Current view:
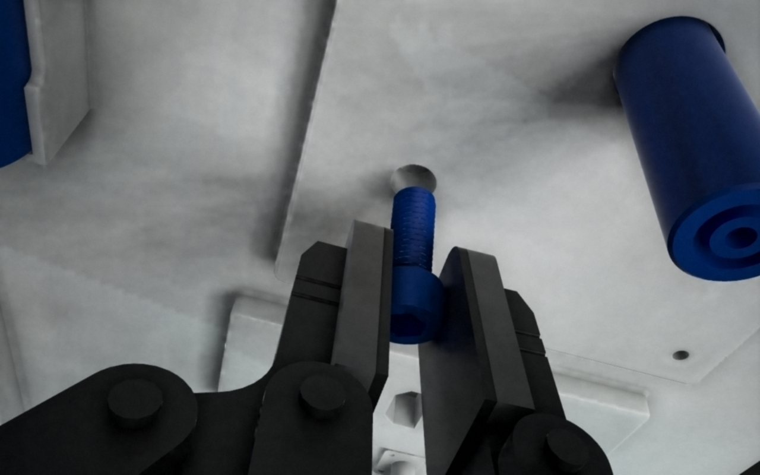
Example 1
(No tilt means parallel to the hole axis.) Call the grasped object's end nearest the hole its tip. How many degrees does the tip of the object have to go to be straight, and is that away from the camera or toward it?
7°, away from the camera

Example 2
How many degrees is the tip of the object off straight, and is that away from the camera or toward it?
7°, toward the camera
